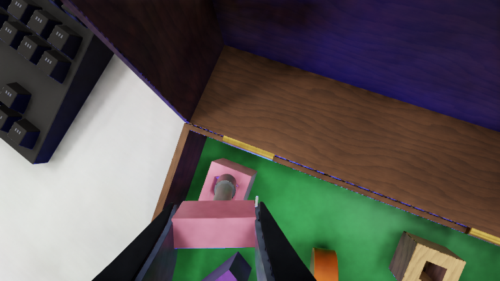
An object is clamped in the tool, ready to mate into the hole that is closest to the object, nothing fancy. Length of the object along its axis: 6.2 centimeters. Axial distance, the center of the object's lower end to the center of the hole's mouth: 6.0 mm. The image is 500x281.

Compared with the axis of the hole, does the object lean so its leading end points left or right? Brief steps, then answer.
Leading end at (226, 183)
50 mm back along its center line: (217, 219)
If it were straight, that would be at (195, 204)
The difference has a component of 21.2 px right
At about 2.42 px/mm, that's 21.2 / 2.42 = 8.8 mm
Its rear end leans asin(8.8 / 50) = 10° that way, so its leading end points left
=> left

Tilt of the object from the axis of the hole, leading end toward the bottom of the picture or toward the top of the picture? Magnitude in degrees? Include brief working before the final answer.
Leading end at (226, 183)
50 mm back along its center line: (217, 219)
If it were straight, that would be at (195, 204)
The difference has a component of 14.9 px toward the bottom of the picture
At about 2.5 px/mm, that's 14.9 / 2.5 = 6.0 mm
Its rear end leans asin(6.0 / 50) = 7° that way, so its leading end points toward the top of the picture
=> up, 7 degrees

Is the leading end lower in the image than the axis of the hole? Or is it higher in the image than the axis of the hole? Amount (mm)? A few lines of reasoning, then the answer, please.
Leading end at (226, 183), hole at (224, 188)
Gap along the axis ≈ 6.0 mm
Pushed straight in, it lands at (229, 181)
Its miss has a component of 7.4 px toward the top of the picture
Scale that way ≈ 1.66 px/mm
Offset = 7.4 / 1.66 = 4.5 mm
=> higher, 4.5 mm

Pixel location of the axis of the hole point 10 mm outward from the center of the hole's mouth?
(219, 192)

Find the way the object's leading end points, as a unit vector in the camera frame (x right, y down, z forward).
[-0.01, -0.13, 0.99]

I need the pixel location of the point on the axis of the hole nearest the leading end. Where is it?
(221, 190)
